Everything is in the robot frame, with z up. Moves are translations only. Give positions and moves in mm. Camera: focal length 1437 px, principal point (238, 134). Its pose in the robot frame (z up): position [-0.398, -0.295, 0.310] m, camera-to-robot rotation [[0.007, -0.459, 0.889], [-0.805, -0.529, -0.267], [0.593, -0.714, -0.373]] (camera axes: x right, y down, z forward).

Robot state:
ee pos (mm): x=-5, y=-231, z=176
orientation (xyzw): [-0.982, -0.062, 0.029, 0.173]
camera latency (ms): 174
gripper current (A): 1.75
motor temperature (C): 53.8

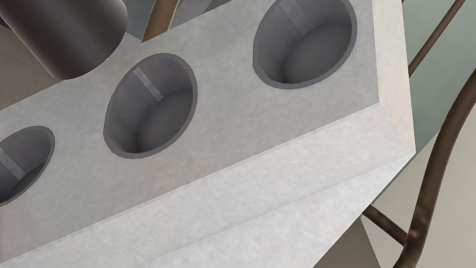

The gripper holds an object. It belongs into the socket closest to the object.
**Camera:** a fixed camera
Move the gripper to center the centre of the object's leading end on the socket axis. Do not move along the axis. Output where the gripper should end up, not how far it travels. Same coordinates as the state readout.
x=-14, y=-235, z=180
